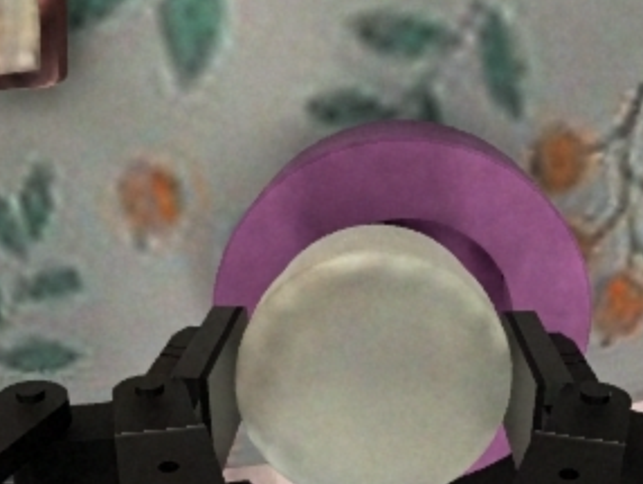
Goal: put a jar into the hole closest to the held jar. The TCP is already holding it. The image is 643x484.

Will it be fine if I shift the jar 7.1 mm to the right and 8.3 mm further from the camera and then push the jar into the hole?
Yes. It's already straight, so go ahead.

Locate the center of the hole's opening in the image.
(402, 329)

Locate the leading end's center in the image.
(373, 332)

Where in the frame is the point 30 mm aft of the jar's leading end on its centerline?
(370, 393)

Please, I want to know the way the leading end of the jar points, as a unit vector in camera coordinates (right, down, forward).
[0.02, -0.15, 0.99]

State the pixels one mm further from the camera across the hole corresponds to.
3.5

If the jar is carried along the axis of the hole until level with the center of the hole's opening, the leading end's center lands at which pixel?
(375, 299)

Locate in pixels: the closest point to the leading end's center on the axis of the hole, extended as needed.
(403, 365)
